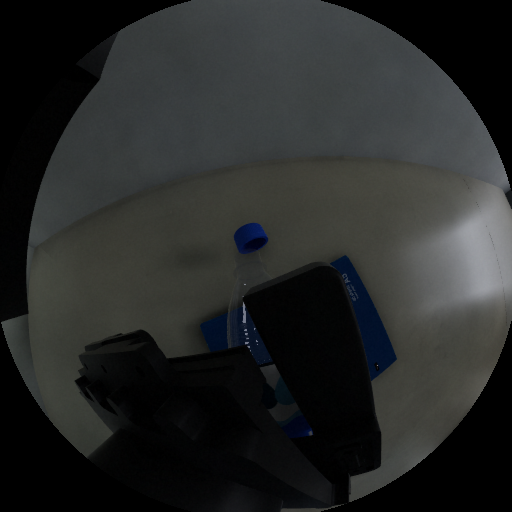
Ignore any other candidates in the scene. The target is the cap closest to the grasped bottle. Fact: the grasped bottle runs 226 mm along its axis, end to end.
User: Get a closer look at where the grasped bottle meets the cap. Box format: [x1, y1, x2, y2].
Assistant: [190, 210, 290, 310]
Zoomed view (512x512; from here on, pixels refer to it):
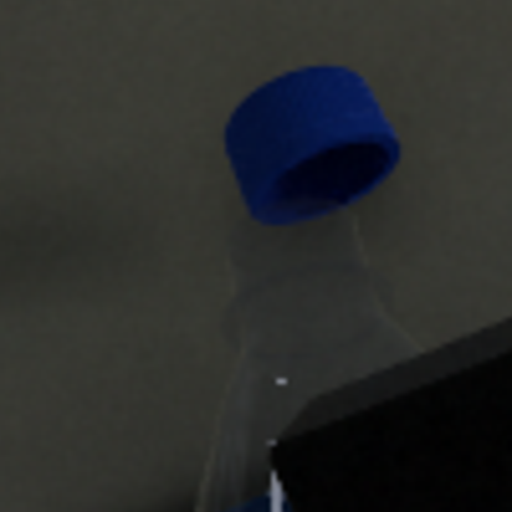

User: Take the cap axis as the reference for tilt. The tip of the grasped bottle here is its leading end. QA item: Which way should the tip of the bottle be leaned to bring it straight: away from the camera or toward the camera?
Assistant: The tip should be leaned 13° toward the camera.

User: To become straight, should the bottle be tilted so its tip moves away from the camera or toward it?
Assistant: It should be tilted so its tip moves toward the camera.

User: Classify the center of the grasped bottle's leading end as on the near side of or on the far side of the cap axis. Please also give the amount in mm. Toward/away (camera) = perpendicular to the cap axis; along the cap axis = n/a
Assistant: Unclear from this view: probably between 7.0 mm to the near side and 3.0 mm to the far side. I'd look again from closer, or from another side.

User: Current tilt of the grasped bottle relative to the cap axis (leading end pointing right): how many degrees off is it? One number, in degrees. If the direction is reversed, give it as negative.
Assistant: 8

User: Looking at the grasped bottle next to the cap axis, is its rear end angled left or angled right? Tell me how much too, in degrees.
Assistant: Left, 8°
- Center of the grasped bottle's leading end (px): (290, 238)
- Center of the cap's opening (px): (326, 181)
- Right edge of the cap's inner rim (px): (388, 153)
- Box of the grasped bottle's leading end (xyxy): [225, 197, 355, 275]
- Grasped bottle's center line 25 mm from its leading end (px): (318, 354)
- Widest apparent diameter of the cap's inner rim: 138 px
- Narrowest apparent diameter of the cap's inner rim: 55 px
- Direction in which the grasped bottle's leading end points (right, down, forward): [-0.22, -0.81, 0.55]
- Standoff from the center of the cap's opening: 7.2 mm
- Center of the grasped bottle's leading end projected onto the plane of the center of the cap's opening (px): (277, 206)
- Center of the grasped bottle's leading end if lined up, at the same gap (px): (340, 213)
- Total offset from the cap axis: 10.5 mm
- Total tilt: 15°
